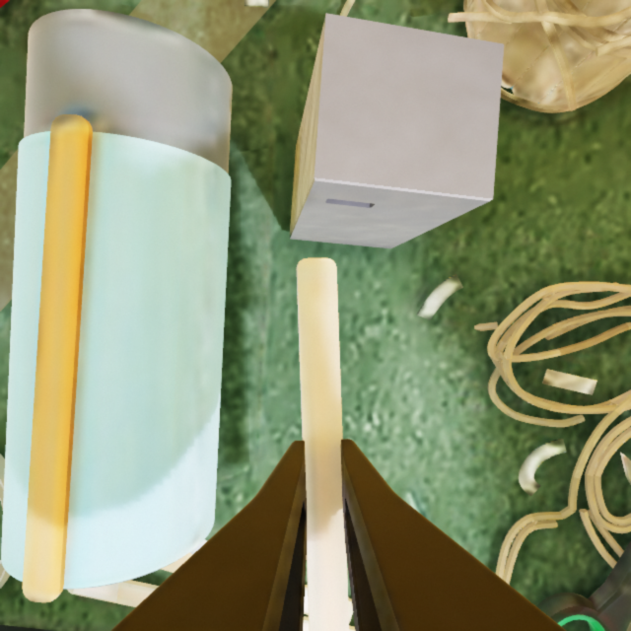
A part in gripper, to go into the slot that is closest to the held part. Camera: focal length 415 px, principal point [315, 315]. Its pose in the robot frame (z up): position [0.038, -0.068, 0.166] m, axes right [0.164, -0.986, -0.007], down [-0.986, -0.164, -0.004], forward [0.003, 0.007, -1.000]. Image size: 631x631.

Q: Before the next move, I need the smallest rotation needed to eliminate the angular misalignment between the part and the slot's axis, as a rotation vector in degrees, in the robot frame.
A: [0, 0, -6]
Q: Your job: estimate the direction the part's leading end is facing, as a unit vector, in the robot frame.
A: [0.98, 0.20, 0.01]
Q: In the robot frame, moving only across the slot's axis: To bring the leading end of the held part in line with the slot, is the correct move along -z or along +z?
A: -z
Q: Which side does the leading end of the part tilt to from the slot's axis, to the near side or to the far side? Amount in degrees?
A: 0°
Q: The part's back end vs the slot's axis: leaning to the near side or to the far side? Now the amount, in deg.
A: 0°
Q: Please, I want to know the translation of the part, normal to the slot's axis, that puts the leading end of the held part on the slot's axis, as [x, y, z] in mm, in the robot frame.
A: [0.8, -8.1, -2.5]
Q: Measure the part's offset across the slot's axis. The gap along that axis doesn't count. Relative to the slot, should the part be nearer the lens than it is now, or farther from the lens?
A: Farther
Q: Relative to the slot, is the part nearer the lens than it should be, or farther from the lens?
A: Nearer
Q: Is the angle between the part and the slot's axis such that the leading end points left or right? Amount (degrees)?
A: 6° left
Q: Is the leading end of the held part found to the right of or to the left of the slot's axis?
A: left
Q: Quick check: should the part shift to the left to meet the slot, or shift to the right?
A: It should shift to the right.
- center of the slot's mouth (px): [349, 203]
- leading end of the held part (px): [316, 258]
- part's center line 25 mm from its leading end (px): [319, 351]
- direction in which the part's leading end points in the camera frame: [-0.03, -1.00, 0.00]
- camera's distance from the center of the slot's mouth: 11.9 cm
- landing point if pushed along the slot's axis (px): [320, 198]
